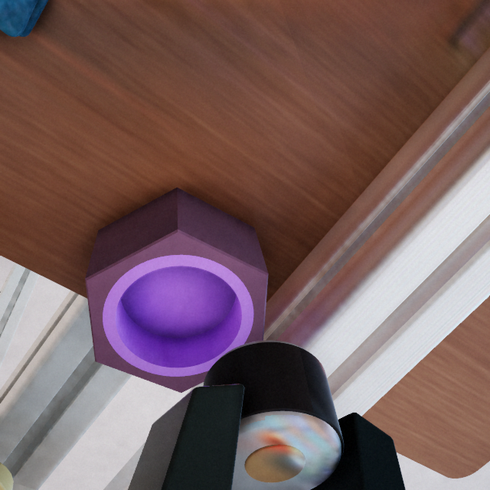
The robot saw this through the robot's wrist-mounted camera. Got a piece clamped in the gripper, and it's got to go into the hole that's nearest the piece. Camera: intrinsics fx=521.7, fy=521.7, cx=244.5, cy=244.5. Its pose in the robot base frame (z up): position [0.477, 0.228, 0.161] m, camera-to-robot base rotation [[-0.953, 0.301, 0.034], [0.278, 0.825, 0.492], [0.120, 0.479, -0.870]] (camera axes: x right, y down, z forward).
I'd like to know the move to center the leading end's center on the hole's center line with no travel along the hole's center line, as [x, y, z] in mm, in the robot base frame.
[20.6, -7.6, 0.0]

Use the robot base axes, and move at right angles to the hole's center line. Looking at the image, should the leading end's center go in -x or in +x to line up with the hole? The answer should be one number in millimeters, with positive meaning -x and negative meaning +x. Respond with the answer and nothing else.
-21

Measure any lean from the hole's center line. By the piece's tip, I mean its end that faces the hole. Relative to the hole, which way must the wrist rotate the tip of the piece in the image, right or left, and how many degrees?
Left, 3 degrees

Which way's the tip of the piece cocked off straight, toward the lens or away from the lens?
Toward

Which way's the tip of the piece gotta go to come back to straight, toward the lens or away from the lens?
Away

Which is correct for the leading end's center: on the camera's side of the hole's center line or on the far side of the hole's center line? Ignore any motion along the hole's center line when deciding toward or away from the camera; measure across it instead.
Far side

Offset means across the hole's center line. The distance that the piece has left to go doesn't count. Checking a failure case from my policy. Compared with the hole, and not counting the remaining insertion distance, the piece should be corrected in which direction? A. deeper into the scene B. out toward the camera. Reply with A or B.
B

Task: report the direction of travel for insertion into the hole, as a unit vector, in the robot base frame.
[0.00, 0.00, -1.00]

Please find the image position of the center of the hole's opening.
[179, 319]

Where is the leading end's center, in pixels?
[264, 380]

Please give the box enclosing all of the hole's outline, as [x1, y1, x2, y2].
[115, 266, 241, 367]

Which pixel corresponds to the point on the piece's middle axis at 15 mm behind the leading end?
[270, 427]

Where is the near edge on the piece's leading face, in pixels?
[261, 337]

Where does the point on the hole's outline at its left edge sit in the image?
[116, 327]

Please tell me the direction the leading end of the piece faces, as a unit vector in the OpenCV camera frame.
[-0.07, -0.55, 0.83]

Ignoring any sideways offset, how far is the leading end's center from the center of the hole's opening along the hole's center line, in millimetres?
27 mm

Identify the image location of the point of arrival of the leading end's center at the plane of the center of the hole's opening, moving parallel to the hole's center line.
[250, 318]

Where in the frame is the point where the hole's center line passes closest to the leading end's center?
[180, 383]

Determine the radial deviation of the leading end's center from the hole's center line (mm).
22
